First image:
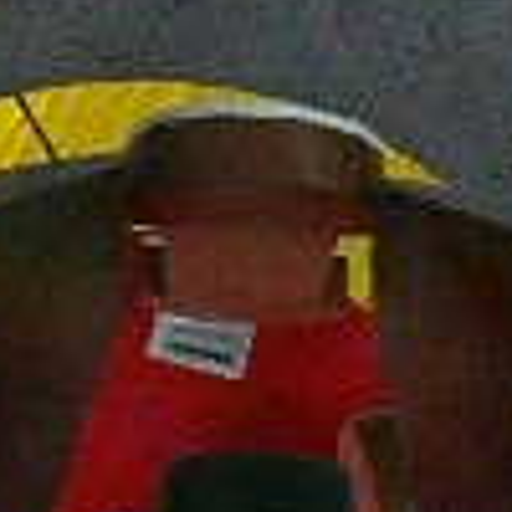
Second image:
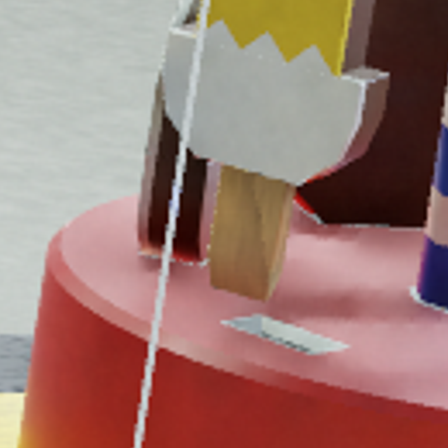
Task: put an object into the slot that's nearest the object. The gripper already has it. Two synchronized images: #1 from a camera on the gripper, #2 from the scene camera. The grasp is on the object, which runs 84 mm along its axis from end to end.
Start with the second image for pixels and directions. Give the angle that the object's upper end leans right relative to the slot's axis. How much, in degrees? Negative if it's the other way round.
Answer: 0.3
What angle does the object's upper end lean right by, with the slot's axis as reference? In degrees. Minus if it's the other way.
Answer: 0.3
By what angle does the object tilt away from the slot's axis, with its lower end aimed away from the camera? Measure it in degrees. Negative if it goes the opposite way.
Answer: 0.6
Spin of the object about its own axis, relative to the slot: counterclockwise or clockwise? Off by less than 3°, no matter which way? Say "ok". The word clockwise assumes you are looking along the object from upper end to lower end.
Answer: counterclockwise
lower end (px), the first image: [240, 318]
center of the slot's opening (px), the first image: [200, 340]
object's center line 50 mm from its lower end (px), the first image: [249, 230]
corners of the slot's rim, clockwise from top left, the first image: [166, 311], [245, 332], [235, 370], [155, 349]
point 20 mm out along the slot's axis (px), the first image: [201, 314]
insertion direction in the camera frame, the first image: [-0.04, 0.29, 0.96]
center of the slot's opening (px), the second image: [285, 334]
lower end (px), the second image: [239, 294]
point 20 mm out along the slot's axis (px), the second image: [310, 173]
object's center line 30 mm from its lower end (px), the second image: [278, 52]
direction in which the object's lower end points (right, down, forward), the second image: [-0.15, 0.96, 0.23]
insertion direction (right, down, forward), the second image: [-0.14, 0.96, 0.22]
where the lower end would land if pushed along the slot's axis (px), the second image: [234, 327]
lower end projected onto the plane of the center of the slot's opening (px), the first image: [239, 323]
